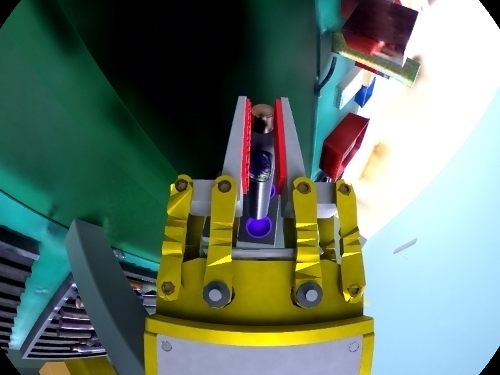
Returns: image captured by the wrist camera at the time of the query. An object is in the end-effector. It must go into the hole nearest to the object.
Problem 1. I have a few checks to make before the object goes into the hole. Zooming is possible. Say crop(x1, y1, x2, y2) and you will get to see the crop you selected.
crop(200, 160, 300, 260)
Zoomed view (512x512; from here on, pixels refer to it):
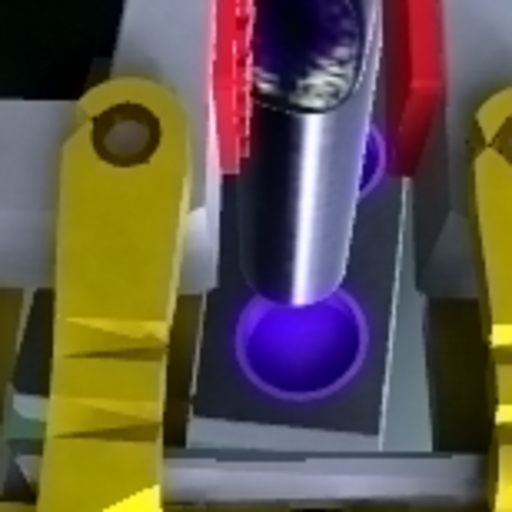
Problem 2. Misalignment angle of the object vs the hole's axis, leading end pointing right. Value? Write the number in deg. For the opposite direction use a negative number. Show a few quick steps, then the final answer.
Leading end at x=293, y=260
50 mm back along its center line: x=299, y=151
If it were straight, that would be at x=273, y=148
The difference has a component of 25.2 px right
At about 4.87 px/mm, that's 25.2 / 4.87 = 5.2 mm
Its back end leans asin(5.2 / 50) = 6° that way, so its leading end points left
Final answer: -6
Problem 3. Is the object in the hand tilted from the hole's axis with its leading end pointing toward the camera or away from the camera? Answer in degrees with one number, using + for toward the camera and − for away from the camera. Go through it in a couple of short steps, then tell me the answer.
If it were straight, the object would be seen about 28° from end-on
It's seen about 26° from end-on
Its back end leans 28 - 26 = 2° toward the camera, so its leading end points away from the camera
Final answer: -2
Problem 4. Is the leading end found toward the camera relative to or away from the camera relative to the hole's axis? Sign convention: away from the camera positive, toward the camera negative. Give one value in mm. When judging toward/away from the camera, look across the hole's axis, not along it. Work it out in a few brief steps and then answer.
Leading end at x=293, y=260, hole at x=301, y=337
Gap along the axis ≈ 31.5 mm
Pushed straight in, it lands at x=302, y=313
Its miss has a component of 23.7 px away from the camera
Scale that way ≈ 3.37 px/mm
Offset = 23.7 / 3.37 = 7.0 mm
Final answer: +7.0
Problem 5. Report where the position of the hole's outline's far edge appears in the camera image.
x=291, y=284
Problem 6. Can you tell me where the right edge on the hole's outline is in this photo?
x=359, y=326
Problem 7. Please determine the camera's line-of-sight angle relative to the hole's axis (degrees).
23°
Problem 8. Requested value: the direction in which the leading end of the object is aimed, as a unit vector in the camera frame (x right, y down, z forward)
[0.00, 0.54, 0.84]
